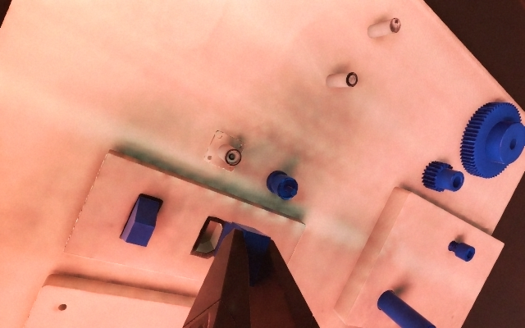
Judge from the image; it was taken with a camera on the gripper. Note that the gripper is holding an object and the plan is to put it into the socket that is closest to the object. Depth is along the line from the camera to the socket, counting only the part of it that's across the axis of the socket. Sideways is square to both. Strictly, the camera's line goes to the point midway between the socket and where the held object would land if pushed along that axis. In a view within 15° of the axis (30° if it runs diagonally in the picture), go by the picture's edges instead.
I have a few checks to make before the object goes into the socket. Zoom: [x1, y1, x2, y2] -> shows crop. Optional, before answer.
[170, 160, 310, 300]
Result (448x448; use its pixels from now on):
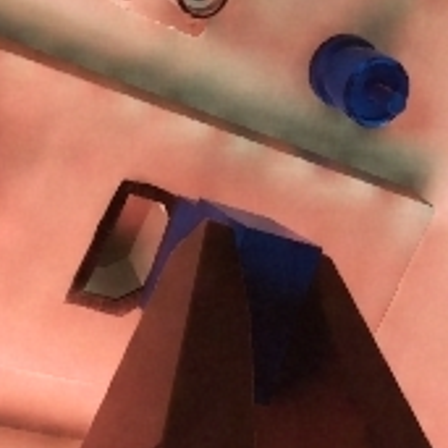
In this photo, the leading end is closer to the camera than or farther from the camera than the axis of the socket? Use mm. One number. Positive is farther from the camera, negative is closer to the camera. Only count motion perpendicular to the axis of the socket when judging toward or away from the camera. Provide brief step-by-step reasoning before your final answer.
Leading end at (183, 256), socket at (132, 250)
Gap along the axis ≈ 15.3 mm
Pushed straight in, it lands at (158, 214)
Its miss has a component of 18.3 px closer to the camera
Scale that way ≈ 5.2 px/mm
Offset = 18.3 / 5.2 = 3.5 mm
Answer: -3.5
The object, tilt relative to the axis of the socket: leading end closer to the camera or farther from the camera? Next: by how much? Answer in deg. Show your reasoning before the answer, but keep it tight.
Leading end at (183, 256)
20 mm back along its center line: (236, 299)
If it were straight, that would be at (224, 326)
The difference has a component of 15.0 px closer to the camera
At about 6.2 px/mm, that's 15.0 / 6.2 = 2.4 mm
Its back end leans asin(2.4 / 20) = 7° that way, so its leading end points farther from the camera
Answer: farther, 7°
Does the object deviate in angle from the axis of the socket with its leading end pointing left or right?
left
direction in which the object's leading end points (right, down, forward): [-0.46, -0.05, 0.88]
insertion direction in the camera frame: [-0.39, -0.23, 0.89]
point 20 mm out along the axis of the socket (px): (162, 312)
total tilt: 11°
